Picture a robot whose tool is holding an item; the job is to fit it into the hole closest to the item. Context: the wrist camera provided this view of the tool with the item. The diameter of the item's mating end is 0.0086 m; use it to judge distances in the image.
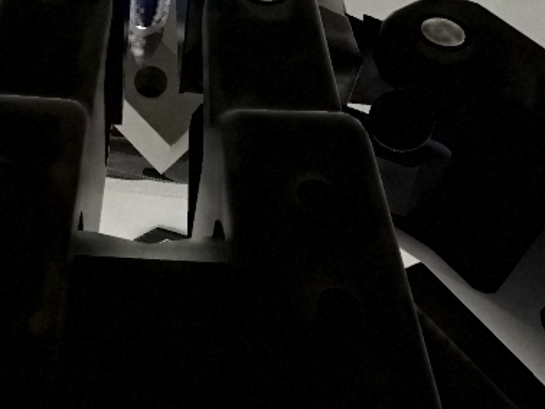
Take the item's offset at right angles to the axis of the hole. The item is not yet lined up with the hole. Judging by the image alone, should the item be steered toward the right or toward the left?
Toward the right
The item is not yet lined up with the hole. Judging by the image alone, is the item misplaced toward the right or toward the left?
Toward the left
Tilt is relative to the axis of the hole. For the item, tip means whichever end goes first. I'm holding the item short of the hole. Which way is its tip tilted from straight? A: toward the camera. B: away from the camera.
B
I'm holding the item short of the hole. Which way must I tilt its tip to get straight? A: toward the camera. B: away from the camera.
A
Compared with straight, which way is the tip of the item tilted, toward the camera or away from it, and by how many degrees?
Away from the camera, 4.7°
